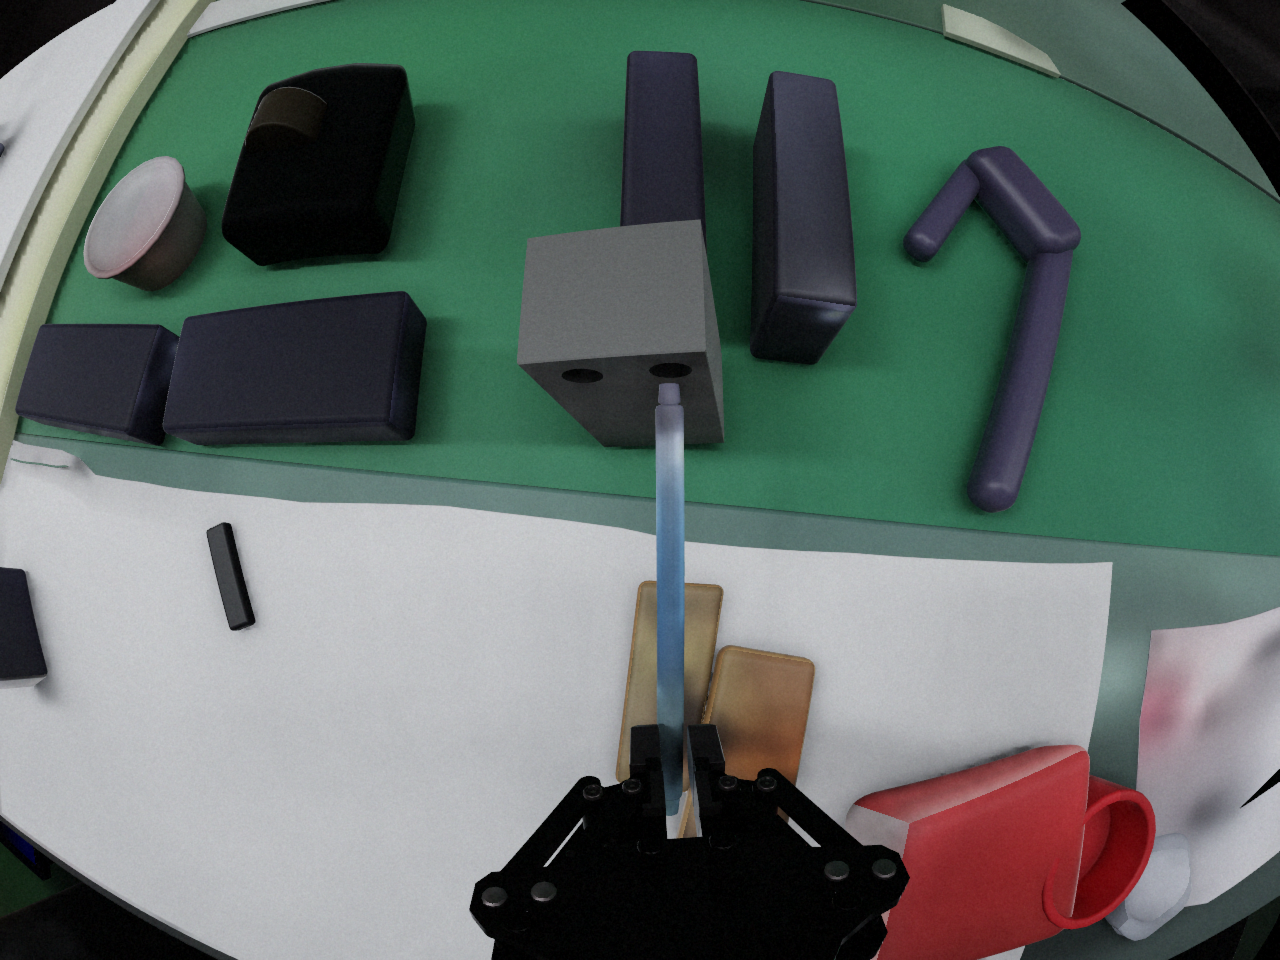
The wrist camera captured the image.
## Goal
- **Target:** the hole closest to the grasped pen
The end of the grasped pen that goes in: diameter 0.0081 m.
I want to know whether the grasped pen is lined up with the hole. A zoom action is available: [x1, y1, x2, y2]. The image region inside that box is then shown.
[580, 330, 750, 500]
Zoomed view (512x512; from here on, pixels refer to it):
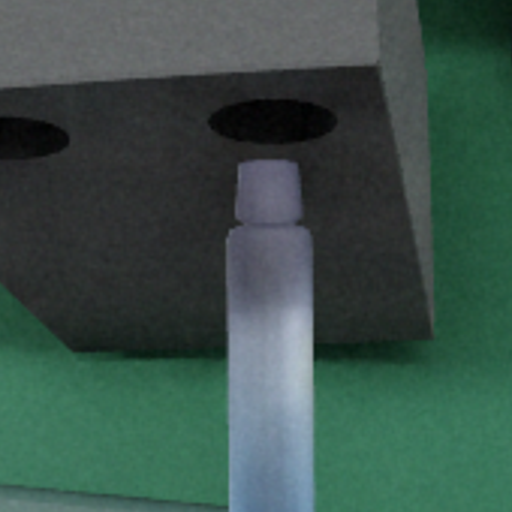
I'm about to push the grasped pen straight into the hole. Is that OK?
No. Tilt the grasped pen's tail end 10° closer to the camera, pivoting on its leading end. Then guide it straight in.
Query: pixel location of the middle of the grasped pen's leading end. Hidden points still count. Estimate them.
[268, 164]
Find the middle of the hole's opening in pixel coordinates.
[273, 122]
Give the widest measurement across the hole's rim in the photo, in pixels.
129 px
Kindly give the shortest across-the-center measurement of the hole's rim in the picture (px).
45 px
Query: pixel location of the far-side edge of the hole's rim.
[273, 144]
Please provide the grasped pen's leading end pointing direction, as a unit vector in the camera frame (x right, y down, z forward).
[-0.01, -1.00, 0.00]
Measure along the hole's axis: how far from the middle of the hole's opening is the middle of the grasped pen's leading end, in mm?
4.3 mm
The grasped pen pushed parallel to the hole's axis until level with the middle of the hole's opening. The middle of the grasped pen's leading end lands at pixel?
[268, 122]
